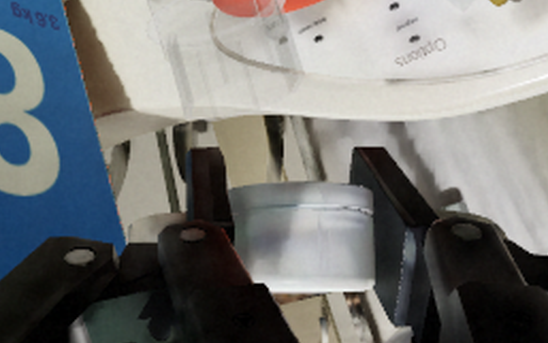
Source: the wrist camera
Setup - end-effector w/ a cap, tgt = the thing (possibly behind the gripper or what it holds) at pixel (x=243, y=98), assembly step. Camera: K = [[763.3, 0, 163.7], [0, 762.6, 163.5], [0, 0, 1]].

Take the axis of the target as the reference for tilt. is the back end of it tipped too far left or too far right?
left

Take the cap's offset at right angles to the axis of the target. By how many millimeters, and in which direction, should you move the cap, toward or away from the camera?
2.9 mm toward the camera

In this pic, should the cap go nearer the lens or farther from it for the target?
Nearer

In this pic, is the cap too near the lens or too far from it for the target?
Too far

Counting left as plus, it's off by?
-4.4 mm

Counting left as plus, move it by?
4.4 mm
